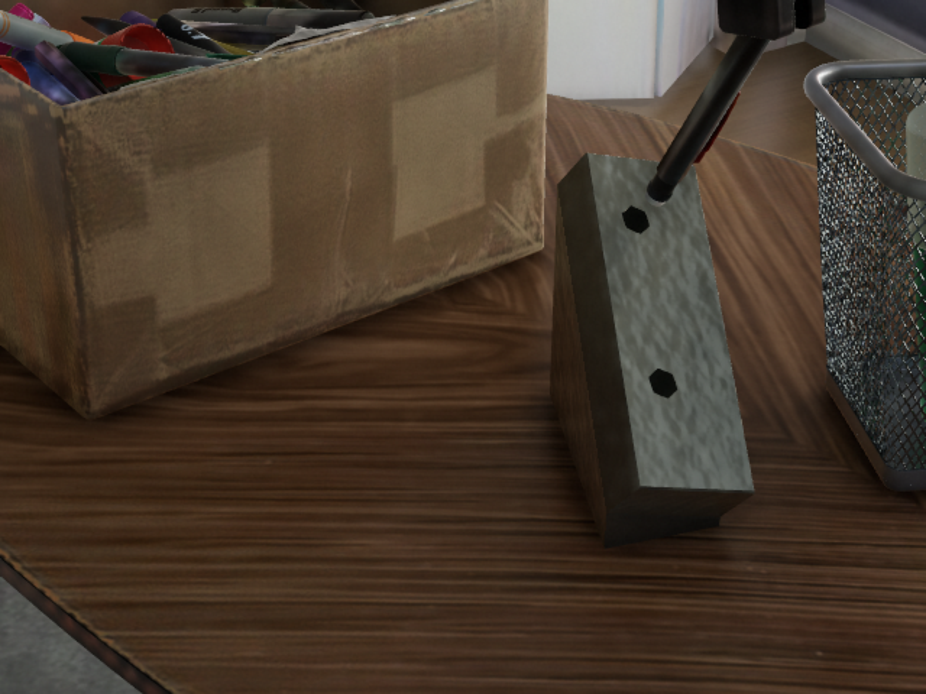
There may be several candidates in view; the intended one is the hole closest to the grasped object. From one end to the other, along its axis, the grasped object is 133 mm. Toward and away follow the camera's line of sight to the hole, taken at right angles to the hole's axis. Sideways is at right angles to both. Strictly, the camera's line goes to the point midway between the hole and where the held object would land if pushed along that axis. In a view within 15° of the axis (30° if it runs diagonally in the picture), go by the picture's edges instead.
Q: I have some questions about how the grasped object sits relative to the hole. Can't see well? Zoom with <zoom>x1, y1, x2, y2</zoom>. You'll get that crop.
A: <zoom>570, 90, 720, 240</zoom>
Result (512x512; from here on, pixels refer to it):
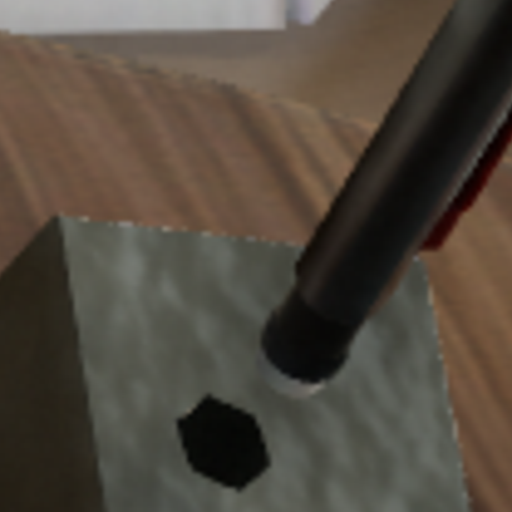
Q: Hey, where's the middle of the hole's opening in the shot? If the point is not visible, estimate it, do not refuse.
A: [223, 443]
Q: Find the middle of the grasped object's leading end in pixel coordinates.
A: [287, 371]
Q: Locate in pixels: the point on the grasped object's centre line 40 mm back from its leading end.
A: [469, 75]
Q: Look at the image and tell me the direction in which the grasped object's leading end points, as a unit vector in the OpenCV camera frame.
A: [-0.30, 0.55, 0.78]
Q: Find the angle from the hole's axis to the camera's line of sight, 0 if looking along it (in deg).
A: 41°
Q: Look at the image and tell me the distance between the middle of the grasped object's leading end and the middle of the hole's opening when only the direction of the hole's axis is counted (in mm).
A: 10.9 mm
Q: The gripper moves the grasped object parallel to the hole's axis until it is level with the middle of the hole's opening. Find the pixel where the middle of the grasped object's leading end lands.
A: [228, 429]
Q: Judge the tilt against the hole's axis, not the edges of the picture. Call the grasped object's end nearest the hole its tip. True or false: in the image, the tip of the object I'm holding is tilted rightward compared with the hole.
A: True
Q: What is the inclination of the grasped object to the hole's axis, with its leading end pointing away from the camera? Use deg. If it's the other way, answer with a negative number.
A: -3
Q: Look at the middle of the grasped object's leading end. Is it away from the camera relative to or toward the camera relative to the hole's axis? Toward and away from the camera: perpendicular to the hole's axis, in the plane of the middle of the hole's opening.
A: Away
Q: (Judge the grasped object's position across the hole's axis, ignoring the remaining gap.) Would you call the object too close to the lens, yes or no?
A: No
